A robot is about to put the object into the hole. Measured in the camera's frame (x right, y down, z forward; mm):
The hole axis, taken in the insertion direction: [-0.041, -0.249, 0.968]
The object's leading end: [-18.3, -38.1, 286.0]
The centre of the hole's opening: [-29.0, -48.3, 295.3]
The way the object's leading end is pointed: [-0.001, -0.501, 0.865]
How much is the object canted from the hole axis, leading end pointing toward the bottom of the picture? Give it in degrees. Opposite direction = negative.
-16
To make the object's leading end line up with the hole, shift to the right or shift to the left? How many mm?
Left, 10.2 mm
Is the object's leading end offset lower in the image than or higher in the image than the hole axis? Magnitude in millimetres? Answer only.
Lower, 7.6 mm
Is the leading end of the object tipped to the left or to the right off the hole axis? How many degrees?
Right, 2 deg
